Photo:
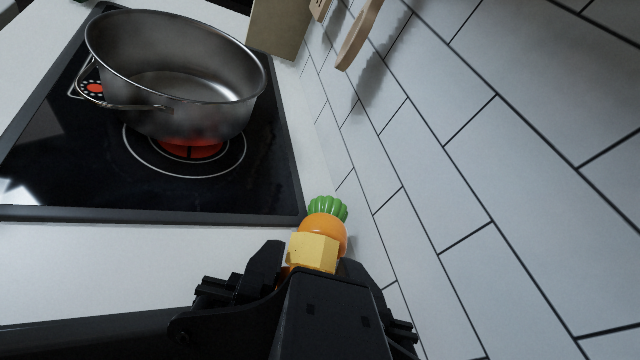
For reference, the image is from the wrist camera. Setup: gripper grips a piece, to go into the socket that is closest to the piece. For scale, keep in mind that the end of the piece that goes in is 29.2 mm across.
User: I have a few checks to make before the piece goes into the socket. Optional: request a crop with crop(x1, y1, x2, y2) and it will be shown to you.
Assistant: crop(230, 170, 370, 310)
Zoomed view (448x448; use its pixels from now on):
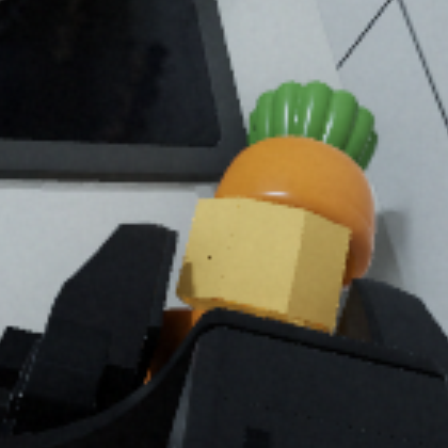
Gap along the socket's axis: 6.2 mm
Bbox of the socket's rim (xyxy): [215, 212, 355, 293]
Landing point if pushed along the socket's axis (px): (280, 195)
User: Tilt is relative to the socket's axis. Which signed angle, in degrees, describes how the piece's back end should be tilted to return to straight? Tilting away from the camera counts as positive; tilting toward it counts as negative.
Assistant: -21.6°
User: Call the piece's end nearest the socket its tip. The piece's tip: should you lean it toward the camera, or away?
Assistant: away
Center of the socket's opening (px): (285, 254)
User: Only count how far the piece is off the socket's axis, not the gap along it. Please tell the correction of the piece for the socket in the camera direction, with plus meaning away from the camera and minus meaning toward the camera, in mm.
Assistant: +20.9 mm
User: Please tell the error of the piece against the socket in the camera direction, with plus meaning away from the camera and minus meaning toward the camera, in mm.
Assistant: -20.9 mm
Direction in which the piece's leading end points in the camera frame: [0.20, -0.89, 0.41]
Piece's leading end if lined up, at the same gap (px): (279, 280)
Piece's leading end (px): (274, 221)
